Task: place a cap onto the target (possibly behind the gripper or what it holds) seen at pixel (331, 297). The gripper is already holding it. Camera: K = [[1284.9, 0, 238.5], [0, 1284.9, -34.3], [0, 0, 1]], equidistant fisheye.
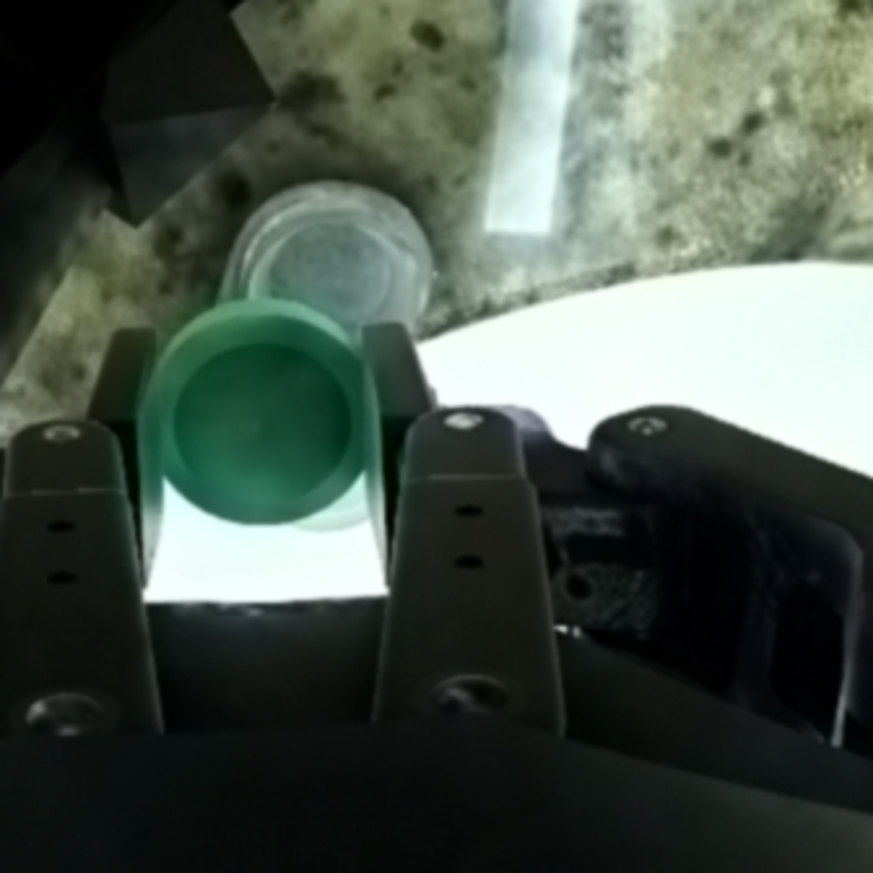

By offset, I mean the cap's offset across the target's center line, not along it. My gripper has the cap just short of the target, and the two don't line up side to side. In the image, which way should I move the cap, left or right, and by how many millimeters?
Right, 10.6 mm

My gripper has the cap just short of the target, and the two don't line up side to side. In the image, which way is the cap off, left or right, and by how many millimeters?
Left, 10.6 mm

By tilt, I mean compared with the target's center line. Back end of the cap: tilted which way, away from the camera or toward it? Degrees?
Toward the camera, 11°

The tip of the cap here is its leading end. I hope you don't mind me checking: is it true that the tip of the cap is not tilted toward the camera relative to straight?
Yes

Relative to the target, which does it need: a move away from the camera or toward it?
toward
